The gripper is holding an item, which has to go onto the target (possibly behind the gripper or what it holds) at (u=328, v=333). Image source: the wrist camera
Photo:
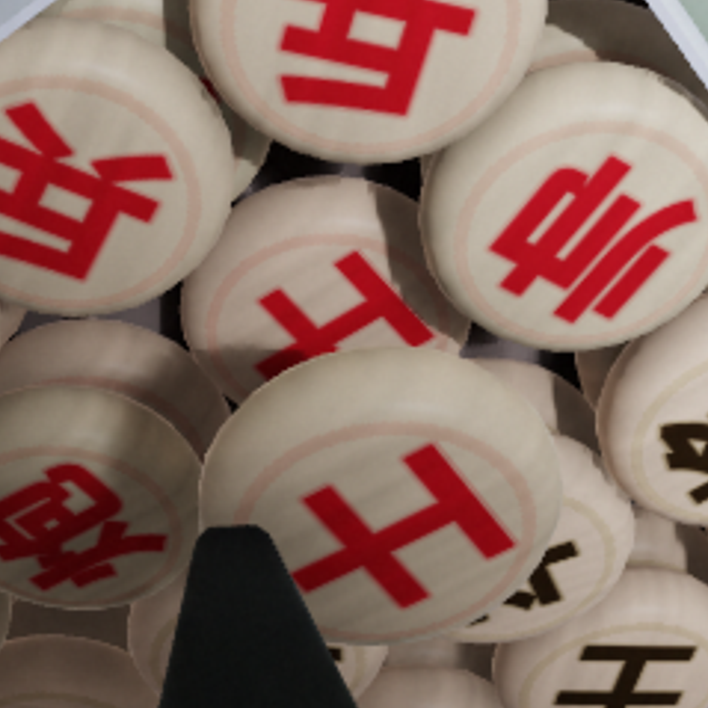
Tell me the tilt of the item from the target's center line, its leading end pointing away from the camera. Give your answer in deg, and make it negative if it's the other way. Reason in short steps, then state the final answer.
Leading end at [377, 467]
10 mm back along its center line: [386, 558]
If it were straight, that would be at [383, 564]
The difference has a component of 5.0 px nearer to the camera
At about 9.33 px/mm, that's 5.0 / 9.33 = 0.5 mm
Its rear end leans asin(0.5 / 10) = 3° that way, so its leading end points further from the camera
So: +3
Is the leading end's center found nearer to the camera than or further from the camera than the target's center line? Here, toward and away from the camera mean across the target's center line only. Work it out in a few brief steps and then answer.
Leading end at [377, 467], target at [328, 333]
Gap along the axis ≈ 22.4 mm
Pushed straight on, it lands at [363, 289]
Its miss has a component of 42.1 px nearer to the camera
Scale that way ≈ 8.83 px/mm
Offset = 42.1 / 8.83 = 4.8 mm
So: nearer
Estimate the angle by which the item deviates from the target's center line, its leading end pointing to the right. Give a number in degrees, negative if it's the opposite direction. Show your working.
Leading end at [377, 467]
10 mm back along its center line: [386, 558]
If it were straight, that would be at [383, 564]
The difference has a component of 2.9 px to the right
At about 14.2 px/mm, that's 2.9 / 14.2 = 0.2 mm
Its rear end leans asin(0.2 / 10) = 1° that way, so its leading end points to the left
So: -1
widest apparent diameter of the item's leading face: 332 px
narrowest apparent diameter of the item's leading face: 247 px
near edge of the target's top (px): [320, 219]
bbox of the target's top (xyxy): [189, 220, 466, 434]
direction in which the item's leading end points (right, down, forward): [0.00, -0.42, 0.91]
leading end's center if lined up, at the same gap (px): [335, 513]
